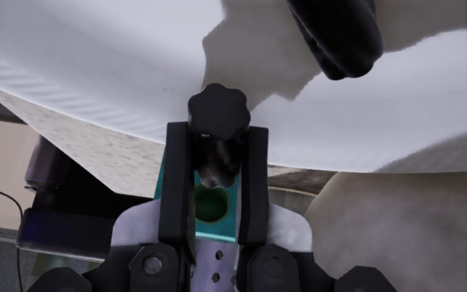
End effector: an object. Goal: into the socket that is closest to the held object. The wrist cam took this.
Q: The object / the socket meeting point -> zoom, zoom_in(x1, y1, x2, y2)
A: zoom_in(150, 70, 360, 280)
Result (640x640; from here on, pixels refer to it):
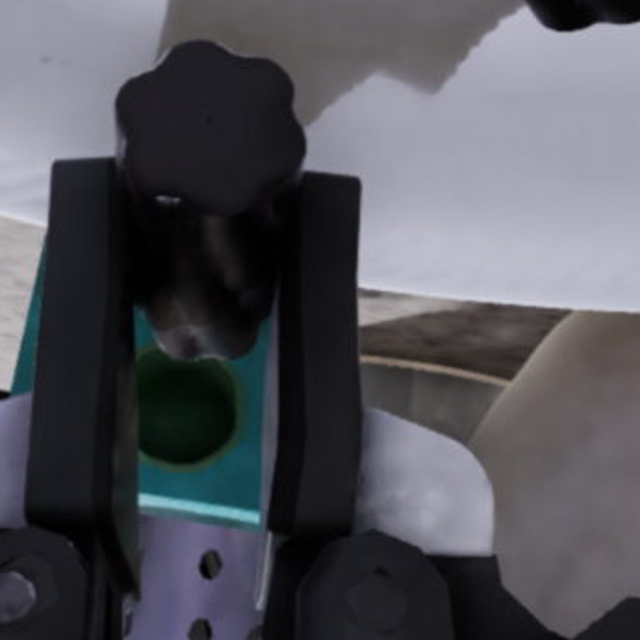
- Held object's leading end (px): (204, 300)
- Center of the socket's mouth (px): (178, 403)
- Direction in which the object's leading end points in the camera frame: [-0.03, 0.40, 0.92]
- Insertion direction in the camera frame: [-0.02, 0.34, 0.94]
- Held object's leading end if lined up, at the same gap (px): (165, 334)
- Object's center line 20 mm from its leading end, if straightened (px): (200, 241)
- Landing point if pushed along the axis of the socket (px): (209, 375)

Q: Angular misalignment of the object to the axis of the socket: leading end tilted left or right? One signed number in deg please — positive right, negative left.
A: -0.5

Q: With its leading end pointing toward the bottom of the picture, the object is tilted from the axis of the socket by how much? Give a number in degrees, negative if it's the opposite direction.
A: +3.7

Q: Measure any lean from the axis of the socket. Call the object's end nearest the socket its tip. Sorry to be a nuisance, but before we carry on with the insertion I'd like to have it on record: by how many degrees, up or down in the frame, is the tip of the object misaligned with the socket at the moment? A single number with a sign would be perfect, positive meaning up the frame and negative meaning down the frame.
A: -3.7°

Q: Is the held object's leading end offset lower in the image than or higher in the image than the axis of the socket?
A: Higher

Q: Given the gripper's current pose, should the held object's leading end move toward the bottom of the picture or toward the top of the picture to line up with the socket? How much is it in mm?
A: 4 mm down
